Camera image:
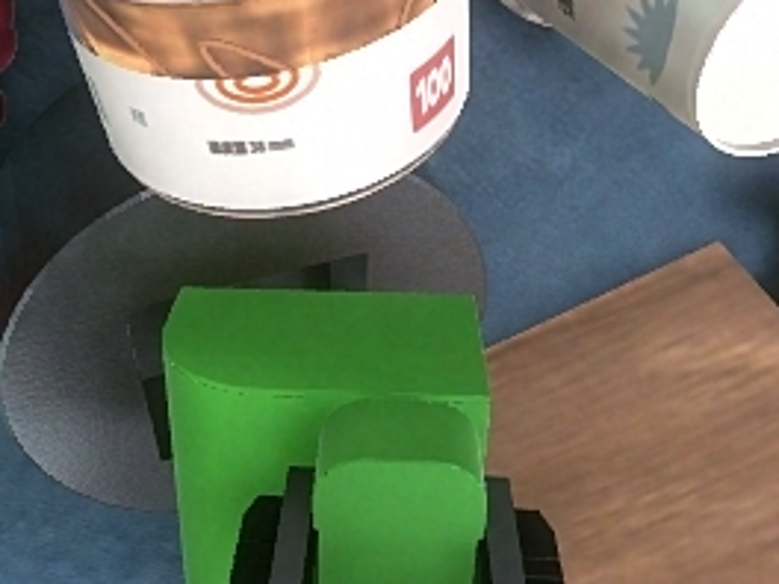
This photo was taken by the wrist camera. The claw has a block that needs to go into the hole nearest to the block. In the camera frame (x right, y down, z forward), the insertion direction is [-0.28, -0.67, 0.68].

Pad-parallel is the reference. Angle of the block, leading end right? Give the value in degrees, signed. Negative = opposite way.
0
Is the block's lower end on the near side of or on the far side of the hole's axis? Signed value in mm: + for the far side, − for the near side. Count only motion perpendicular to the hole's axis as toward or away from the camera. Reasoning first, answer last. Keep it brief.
Leading end at (326, 412), hole at (257, 363)
Gap along the axis ≈ 40.4 mm
Pushed straight in, it lands at (276, 292)
Its miss has a component of 59.3 px to the near side
Scale that way ≈ 2.58 px/mm
Offset = 59.3 / 2.58 = 23.0 mm
Final answer: -23.0
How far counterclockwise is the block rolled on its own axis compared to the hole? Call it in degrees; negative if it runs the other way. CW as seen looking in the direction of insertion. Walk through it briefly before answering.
Across its leading end, its midline runs from (191, 407) to (464, 418)
Matched to the hole, that would run from (192, 414) to (464, 411)
So it's rolled about 3° clockwise
Final answer: -3
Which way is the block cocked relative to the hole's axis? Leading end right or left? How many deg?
17° right
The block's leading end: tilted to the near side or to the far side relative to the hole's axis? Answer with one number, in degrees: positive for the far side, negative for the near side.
23
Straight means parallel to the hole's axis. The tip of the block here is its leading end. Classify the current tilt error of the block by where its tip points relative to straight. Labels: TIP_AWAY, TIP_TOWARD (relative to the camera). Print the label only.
TIP_AWAY
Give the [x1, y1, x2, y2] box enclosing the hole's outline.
[122, 252, 367, 461]
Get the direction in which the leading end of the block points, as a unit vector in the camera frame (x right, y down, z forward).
[0.10, -0.46, 0.88]
